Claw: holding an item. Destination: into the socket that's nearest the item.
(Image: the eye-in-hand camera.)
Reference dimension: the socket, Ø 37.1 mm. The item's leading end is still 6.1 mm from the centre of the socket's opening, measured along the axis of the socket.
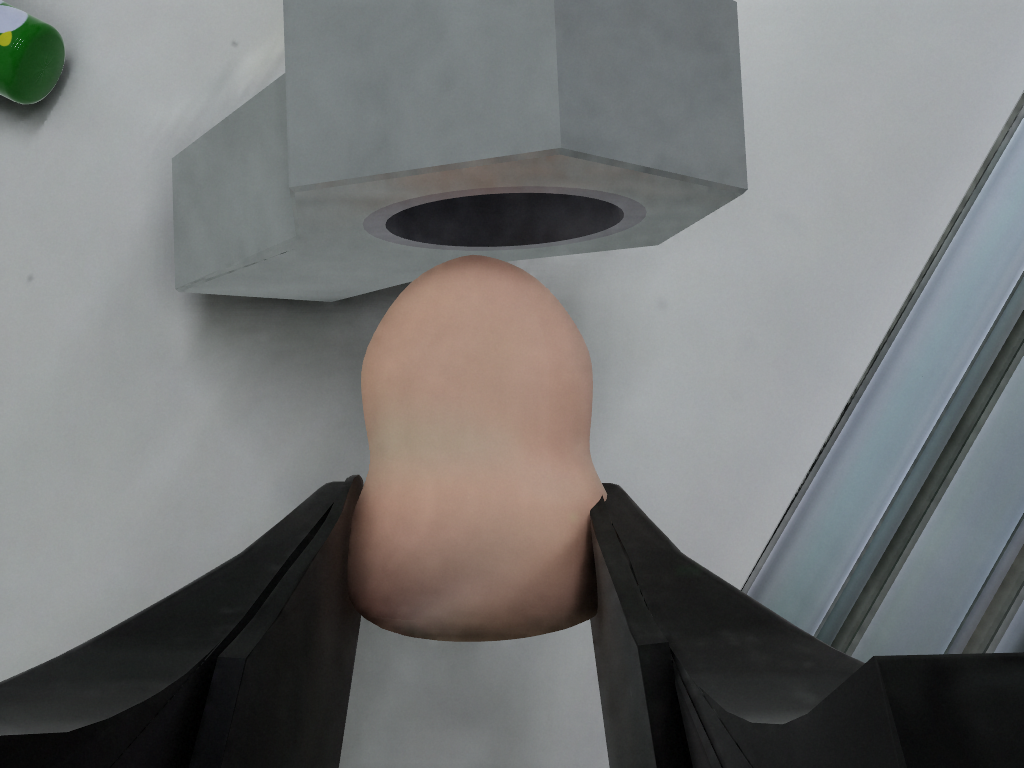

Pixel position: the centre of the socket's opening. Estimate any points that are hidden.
(504, 223)
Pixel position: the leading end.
(471, 254)
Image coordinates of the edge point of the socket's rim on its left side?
(385, 227)
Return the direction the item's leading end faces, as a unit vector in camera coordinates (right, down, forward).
[-0.05, -1.00, 0.06]
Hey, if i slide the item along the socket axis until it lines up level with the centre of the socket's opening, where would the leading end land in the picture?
(470, 214)
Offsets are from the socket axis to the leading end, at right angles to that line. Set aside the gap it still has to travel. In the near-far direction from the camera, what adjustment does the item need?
Move it farther from the camera.
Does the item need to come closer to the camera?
No.
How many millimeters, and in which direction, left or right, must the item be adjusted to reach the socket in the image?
5.2 mm, right
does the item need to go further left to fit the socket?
no
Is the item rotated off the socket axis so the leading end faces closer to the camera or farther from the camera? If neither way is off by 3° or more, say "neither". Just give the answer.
neither
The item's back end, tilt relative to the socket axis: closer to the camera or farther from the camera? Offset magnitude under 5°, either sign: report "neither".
neither
